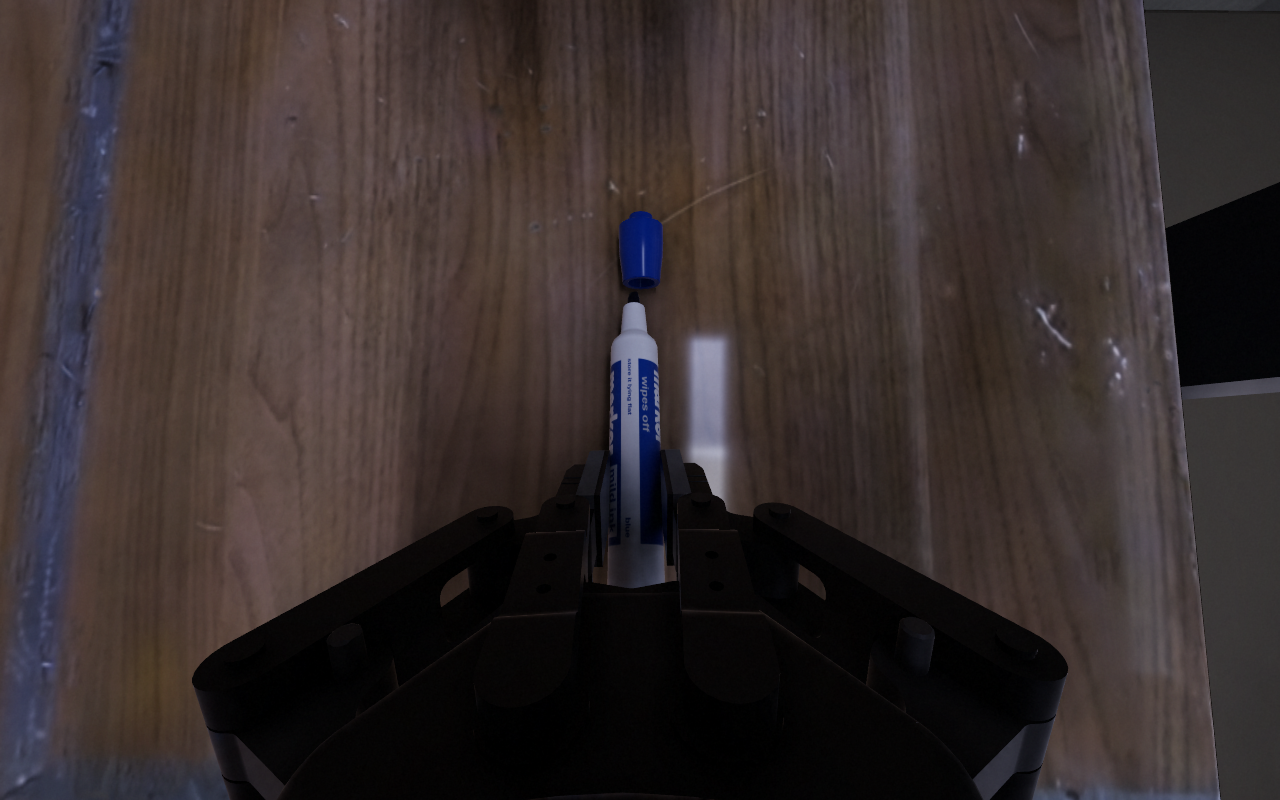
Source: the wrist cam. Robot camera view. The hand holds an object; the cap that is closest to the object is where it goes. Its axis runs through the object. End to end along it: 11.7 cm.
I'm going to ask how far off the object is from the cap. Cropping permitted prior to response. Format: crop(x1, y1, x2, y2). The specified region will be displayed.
crop(580, 260, 710, 390)
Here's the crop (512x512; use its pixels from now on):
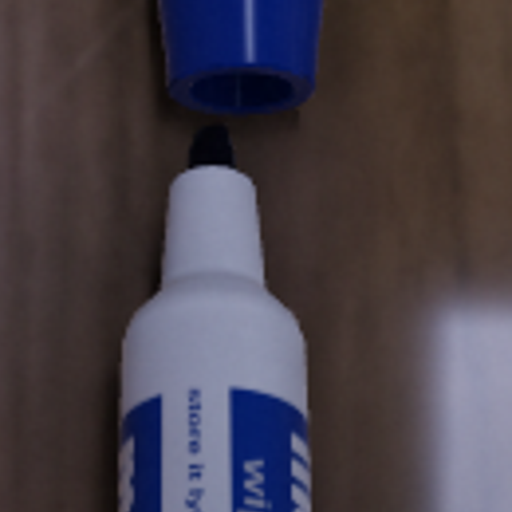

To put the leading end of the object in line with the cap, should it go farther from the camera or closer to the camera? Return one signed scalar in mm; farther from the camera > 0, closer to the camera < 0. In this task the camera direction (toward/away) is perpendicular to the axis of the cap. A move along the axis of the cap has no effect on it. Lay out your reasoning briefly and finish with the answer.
Leading end at (206, 122), cap at (242, 92)
Gap along the axis ≈ 2.1 mm
Pushed straight in, it lands at (206, 103)
Its miss has a component of 10.8 px farther from the camera
Scale that way ≈ 3.32 px/mm
Offset = 10.8 / 3.32 = 3.3 mm
Answer: -3.3

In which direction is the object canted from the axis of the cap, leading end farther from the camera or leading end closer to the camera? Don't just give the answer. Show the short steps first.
If it were straight, the object would be seen about 71° from end-on
It's seen about 54° from end-on
Its back end leans 71 - 54 = 17° closer to the camera, so its leading end points farther from the camera
Answer: farther
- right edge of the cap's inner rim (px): (294, 91)
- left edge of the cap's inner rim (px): (190, 92)
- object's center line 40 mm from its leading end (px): (208, 468)
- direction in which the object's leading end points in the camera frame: [-0.01, -0.92, 0.38]
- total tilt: 17°
